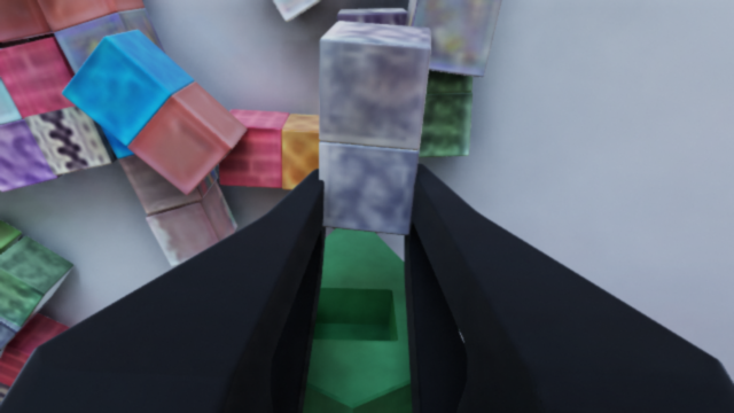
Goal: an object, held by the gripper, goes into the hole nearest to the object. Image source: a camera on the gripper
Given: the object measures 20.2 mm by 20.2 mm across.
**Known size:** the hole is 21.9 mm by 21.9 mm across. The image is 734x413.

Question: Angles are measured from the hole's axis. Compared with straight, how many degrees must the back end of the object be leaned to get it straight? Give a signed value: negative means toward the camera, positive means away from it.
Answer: +5°
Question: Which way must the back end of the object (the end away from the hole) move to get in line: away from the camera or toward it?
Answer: Away from the camera
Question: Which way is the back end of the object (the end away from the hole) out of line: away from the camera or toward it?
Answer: Toward it
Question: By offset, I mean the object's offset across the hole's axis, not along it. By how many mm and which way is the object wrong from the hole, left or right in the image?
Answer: 2.3 mm right
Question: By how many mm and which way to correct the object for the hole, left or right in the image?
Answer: 2.3 mm left
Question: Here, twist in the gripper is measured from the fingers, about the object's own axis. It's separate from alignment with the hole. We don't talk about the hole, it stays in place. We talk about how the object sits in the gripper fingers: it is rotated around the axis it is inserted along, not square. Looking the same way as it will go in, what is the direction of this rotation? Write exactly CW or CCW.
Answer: CW
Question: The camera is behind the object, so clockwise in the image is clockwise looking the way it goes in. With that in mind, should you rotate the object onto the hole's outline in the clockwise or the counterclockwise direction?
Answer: Rotate it in the counterclockwise direction.
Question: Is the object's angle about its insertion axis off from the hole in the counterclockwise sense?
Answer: No.
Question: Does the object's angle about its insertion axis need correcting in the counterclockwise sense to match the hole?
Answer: Yes.
